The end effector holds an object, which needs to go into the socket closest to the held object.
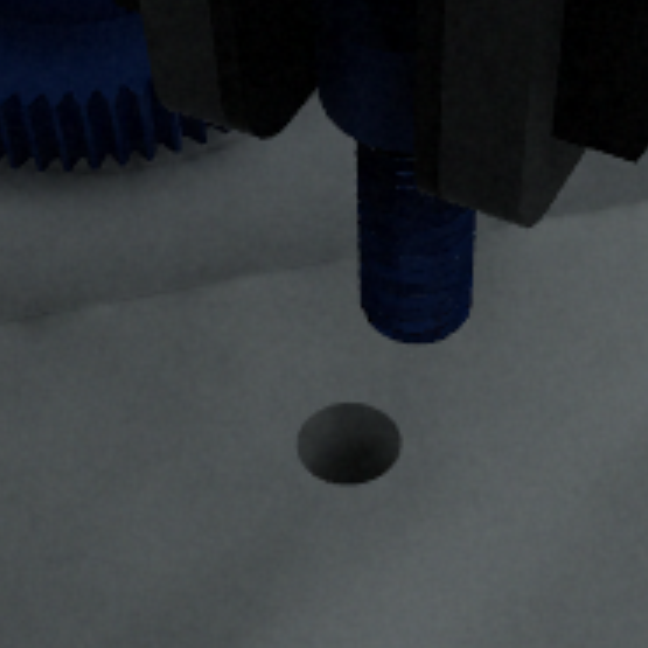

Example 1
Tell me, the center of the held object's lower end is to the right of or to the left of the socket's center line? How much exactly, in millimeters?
5.7 mm right
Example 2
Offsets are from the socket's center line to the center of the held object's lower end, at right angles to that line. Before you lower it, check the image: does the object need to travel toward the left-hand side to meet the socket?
Yes
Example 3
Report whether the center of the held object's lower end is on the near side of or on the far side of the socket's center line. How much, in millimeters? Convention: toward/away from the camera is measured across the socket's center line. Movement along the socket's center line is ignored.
5.9 mm to the near side
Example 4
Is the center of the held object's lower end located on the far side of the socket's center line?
No
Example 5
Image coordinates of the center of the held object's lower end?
x=415, y=303
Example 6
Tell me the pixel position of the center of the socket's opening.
x=348, y=442
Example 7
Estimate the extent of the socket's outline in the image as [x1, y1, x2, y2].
[297, 402, 400, 483]
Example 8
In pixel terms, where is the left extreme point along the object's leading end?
x=358, y=305
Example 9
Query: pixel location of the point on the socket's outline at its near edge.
x=349, y=483
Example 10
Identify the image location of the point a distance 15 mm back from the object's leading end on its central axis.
x=413, y=153
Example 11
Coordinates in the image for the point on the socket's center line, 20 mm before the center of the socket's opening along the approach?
x=339, y=285
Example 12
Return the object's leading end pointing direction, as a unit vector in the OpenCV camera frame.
[0.12, 0.64, 0.75]
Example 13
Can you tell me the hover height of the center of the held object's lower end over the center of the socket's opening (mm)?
24.0
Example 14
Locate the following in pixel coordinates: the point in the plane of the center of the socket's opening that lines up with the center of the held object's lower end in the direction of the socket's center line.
x=416, y=494
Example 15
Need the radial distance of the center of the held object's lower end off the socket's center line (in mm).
8.2
